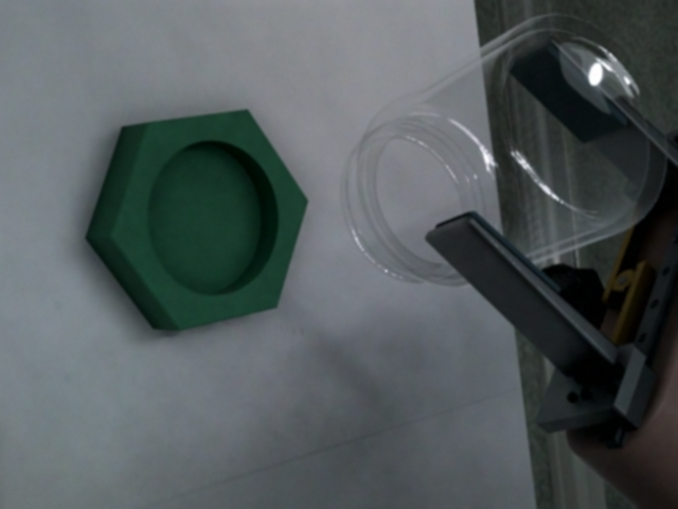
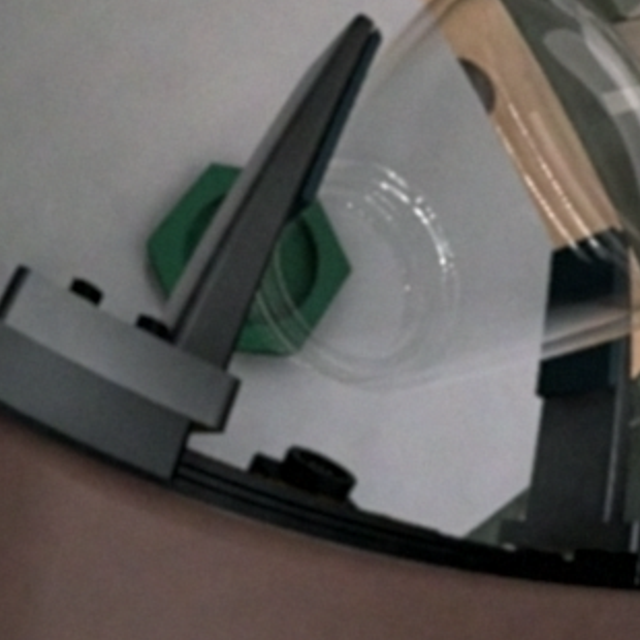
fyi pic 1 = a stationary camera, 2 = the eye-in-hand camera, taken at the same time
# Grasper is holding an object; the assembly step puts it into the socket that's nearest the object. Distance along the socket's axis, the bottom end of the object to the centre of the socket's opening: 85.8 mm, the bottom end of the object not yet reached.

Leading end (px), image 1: (404, 206)
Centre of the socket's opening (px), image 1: (214, 218)
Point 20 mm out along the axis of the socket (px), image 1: (241, 216)
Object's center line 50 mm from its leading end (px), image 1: (486, 167)
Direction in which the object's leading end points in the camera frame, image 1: [-0.54, 0.25, 0.80]
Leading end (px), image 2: (331, 283)
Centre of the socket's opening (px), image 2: (252, 256)
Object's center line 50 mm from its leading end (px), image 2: (437, 220)
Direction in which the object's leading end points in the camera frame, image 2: [-0.59, 0.35, 0.73]
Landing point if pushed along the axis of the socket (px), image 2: (274, 319)
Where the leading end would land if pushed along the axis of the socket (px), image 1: (275, 213)
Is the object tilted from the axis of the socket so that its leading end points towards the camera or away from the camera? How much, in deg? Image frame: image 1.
Away, 3°
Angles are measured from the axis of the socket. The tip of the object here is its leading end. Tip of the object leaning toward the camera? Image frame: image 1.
No
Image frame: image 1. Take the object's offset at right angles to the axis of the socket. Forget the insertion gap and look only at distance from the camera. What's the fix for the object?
Move it toward the camera.
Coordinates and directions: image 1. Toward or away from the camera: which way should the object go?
Toward the camera
